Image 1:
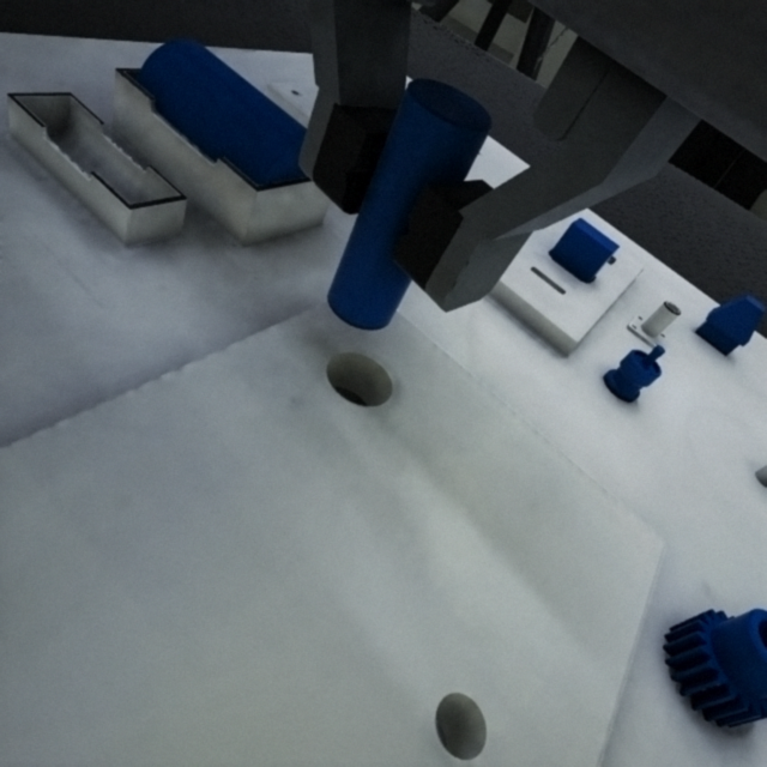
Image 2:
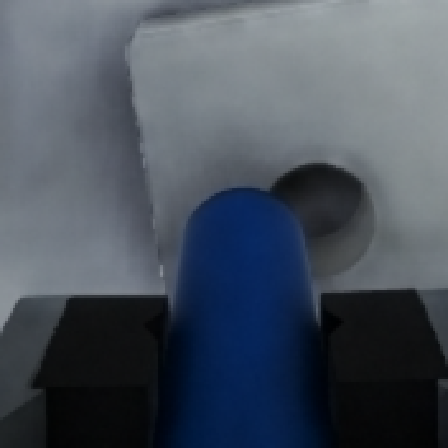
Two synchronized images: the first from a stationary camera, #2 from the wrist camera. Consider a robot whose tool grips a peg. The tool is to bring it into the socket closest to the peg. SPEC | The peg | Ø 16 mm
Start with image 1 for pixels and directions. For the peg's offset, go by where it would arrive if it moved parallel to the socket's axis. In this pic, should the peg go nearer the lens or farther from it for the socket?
Nearer

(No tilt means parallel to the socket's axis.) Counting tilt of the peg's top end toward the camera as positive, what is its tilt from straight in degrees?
4°

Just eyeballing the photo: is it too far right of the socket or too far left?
It's too far left.

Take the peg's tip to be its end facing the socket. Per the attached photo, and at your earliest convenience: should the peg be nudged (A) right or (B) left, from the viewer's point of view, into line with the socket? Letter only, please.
A

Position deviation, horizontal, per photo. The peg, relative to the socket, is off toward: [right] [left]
Left
